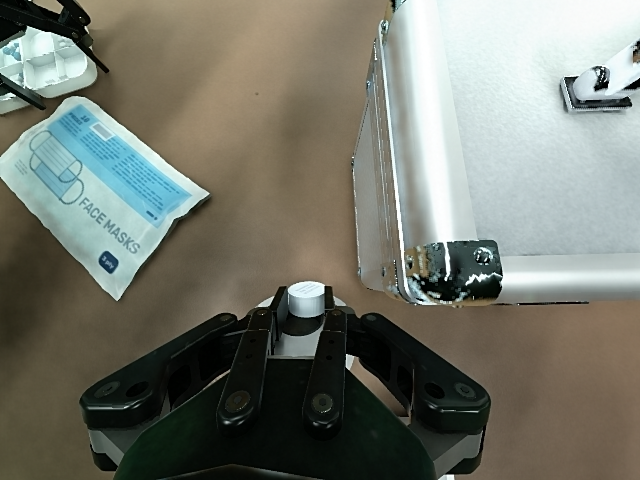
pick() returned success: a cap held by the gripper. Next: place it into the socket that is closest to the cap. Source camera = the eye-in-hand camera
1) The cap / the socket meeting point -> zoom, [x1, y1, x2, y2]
[250, 270, 350, 370]
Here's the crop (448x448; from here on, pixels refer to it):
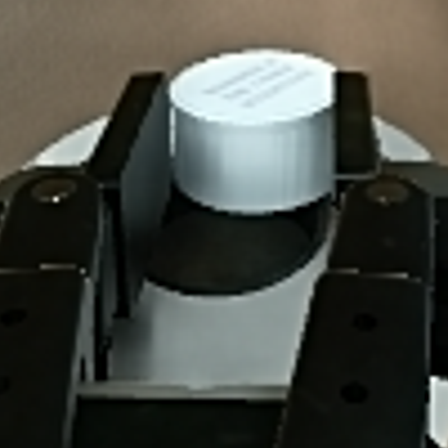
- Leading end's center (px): (260, 166)
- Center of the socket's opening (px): (224, 220)
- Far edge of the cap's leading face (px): (257, 128)
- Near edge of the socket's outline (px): (225, 288)
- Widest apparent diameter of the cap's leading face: 172 px
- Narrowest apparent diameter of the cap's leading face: 83 px
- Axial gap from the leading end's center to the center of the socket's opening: 9 mm
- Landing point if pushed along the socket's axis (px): (261, 209)
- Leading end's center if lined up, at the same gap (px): (222, 176)
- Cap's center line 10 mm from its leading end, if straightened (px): (259, 116)

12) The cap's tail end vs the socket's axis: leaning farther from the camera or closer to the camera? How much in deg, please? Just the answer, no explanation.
8° farther

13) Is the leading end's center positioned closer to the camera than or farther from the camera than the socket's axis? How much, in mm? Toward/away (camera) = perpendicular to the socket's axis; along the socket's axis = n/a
2 mm farther

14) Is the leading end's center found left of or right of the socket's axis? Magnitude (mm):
7 mm right

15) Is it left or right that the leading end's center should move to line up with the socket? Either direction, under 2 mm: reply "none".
Left
